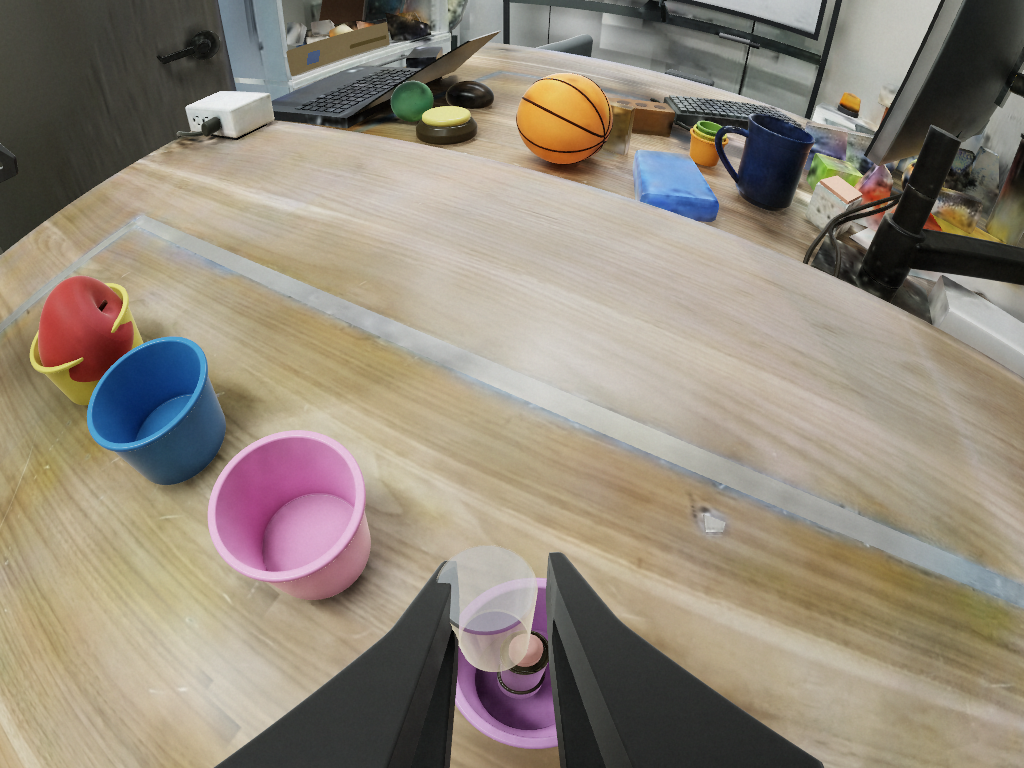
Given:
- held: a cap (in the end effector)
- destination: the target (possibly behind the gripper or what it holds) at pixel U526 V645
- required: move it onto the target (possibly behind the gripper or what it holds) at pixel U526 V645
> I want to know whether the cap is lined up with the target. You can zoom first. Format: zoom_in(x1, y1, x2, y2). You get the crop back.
zoom_in(420, 570, 570, 720)
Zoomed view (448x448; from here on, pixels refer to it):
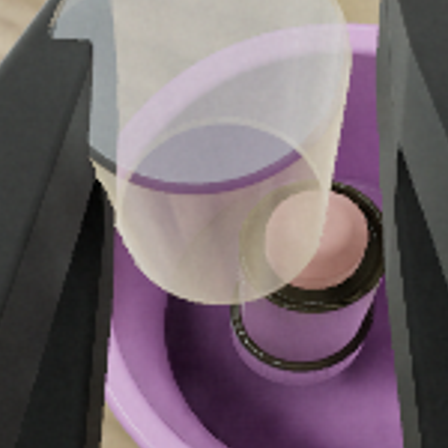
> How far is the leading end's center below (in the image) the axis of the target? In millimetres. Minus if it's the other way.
-1.1
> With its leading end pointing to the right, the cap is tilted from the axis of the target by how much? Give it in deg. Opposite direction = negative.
1
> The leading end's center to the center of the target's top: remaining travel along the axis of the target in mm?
Unclear when looking along the axis: roughly 0 to 12 mm. A look from the side would help.
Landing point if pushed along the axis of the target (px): (222, 215)
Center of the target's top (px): (318, 226)
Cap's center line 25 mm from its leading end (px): (218, 161)
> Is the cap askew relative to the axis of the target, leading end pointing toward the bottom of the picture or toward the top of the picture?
Up
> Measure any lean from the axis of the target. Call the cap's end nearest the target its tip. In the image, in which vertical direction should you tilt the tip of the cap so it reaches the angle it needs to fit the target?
Down
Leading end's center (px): (222, 212)
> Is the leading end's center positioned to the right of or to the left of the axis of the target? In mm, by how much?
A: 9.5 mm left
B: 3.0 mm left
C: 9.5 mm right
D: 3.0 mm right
A
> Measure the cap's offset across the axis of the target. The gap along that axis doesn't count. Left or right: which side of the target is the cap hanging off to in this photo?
left
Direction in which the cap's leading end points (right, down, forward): [-0.02, 0.63, 0.78]
